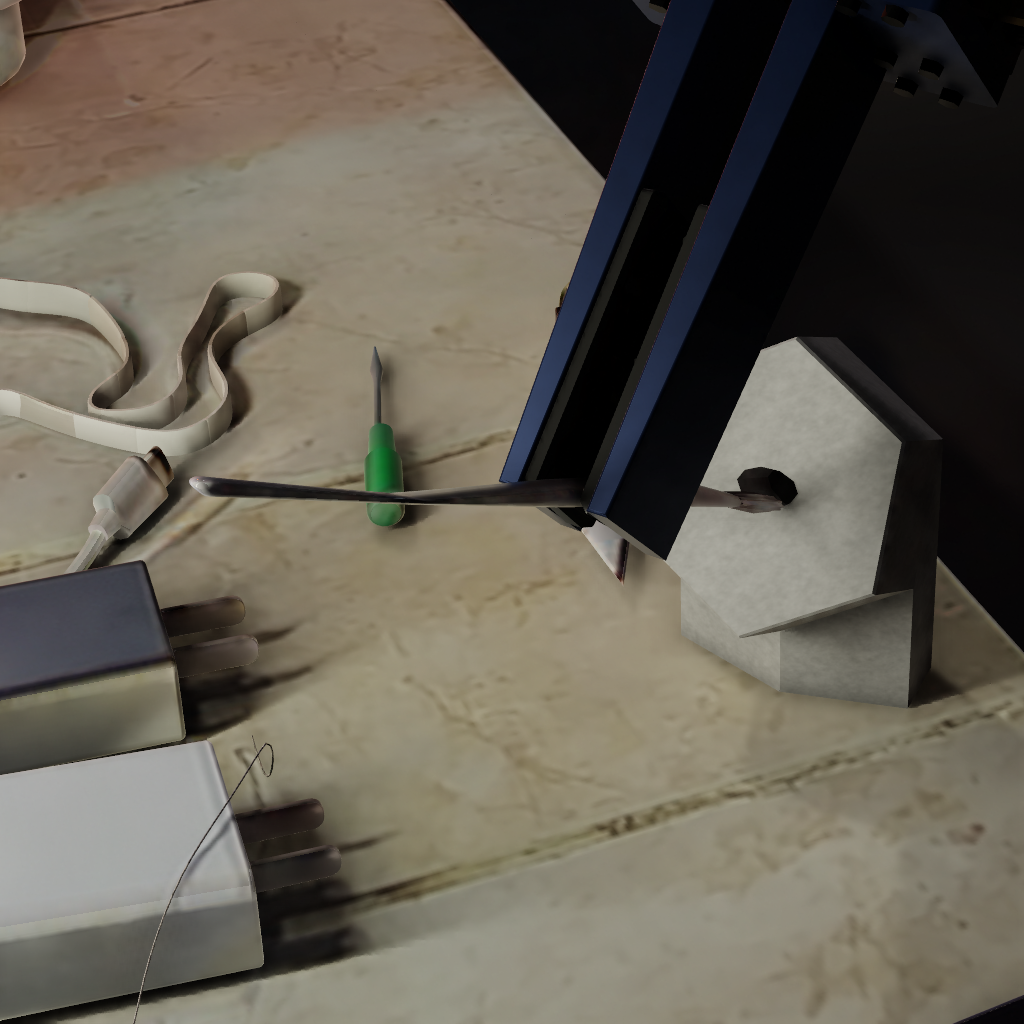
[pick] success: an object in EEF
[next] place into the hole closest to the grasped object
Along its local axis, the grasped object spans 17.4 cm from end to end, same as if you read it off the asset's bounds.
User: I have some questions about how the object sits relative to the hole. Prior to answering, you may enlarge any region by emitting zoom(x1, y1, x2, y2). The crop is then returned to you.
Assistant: zoom(680, 420, 830, 570)
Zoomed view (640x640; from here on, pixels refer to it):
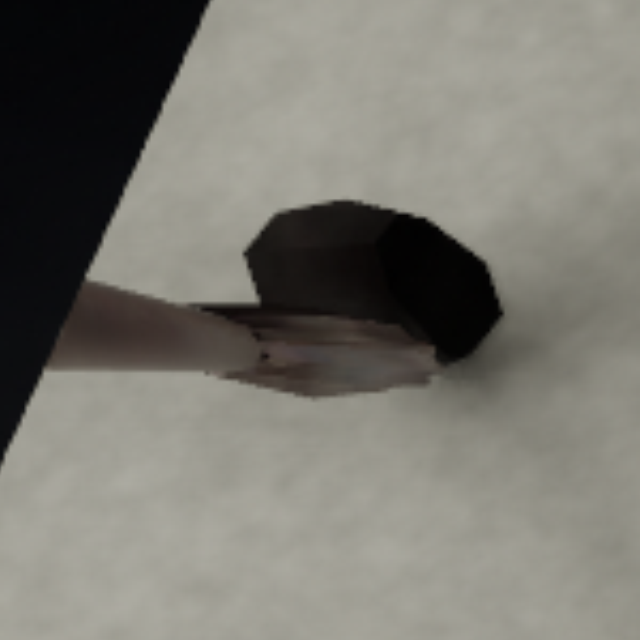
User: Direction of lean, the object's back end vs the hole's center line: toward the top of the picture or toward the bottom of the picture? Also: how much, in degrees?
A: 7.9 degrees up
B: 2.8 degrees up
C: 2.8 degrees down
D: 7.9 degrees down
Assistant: B
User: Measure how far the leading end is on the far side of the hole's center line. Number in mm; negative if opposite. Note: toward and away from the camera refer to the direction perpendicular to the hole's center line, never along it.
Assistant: -0.8
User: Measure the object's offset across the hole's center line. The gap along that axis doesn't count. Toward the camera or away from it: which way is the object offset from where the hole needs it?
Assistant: Toward
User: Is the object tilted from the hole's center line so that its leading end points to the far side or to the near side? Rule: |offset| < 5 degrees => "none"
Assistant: none
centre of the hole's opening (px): (370, 293)
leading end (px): (383, 352)
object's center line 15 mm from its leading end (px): (230, 348)
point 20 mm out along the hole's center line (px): (161, 310)
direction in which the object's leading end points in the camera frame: [0.49, 0.01, 0.87]
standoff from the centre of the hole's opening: 1.0 mm
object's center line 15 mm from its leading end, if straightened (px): (227, 366)
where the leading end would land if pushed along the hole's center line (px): (393, 351)
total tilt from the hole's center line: 2.9 degrees
